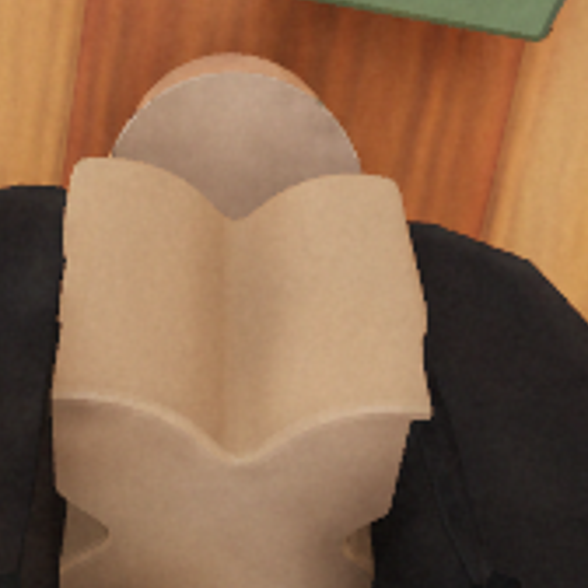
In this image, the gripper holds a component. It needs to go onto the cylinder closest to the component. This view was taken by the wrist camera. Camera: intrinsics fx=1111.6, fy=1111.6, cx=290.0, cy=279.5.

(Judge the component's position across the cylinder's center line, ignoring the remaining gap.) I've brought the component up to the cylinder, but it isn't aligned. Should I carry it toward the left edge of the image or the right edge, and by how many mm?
The right edge, 1.1 mm

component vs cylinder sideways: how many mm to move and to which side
1.1 mm, right

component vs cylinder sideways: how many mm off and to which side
1.1 mm, left

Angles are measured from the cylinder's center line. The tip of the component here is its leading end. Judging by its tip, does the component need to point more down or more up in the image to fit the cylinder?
down

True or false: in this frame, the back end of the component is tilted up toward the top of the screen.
False
